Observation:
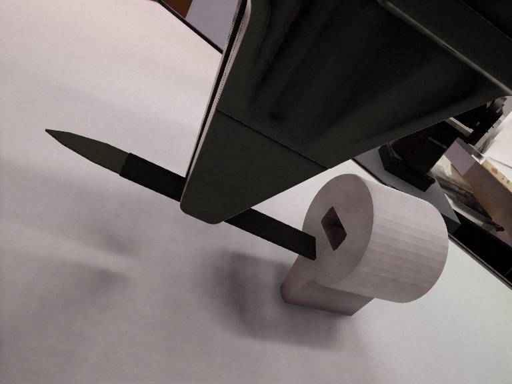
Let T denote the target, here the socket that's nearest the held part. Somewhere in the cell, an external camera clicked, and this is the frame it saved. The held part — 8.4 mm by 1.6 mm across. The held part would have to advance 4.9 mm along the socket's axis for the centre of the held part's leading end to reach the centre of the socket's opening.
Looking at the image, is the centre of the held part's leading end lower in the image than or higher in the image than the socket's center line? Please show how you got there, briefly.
Leading end at [315, 249], socket at [333, 228]
Gap along the axis ≈ 4.9 mm
Pushed straight in, it lands at [328, 252]
Its miss has a component of 25.0 px down in the image
Scale that way ≈ 3.27 px/mm
Offset = 25.0 / 3.27 = 7.6 mm
=> lower
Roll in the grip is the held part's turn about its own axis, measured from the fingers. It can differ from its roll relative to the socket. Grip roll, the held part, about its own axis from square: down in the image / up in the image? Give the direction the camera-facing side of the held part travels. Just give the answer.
down
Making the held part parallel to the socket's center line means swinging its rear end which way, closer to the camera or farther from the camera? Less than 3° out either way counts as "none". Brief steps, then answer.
If it were straight, the held part would be seen about 56° from end-on
It's seen about 62° from end-on
Its rear end leans 62 - 56 = 6° farther from the camera, so its leading end points closer to the camera
=> closer
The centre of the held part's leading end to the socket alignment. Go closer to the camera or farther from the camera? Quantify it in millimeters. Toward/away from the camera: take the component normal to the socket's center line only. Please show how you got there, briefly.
Leading end at [315, 249], socket at [333, 228]
Gap along the axis ≈ 4.9 mm
Pushed straight in, it lands at [328, 252]
Its miss has a component of 1.4 px closer to the camera
Scale that way ≈ 1.95 px/mm
Offset = 1.4 / 1.95 = 0.7 mm
=> farther, 0.7 mm
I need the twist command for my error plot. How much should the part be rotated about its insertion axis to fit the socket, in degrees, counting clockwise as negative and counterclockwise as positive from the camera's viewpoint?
12°
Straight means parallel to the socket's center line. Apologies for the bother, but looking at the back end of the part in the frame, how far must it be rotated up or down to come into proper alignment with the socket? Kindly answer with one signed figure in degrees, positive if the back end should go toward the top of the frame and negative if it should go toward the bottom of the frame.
-8°
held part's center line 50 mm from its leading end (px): [160, 179]
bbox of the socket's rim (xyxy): [320, 205, 347, 252]
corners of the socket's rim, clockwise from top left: [332, 205], [347, 235], [334, 252], [320, 221]
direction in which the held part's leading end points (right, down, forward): [0.86, 0.41, 0.30]
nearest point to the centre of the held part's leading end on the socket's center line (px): [320, 224]
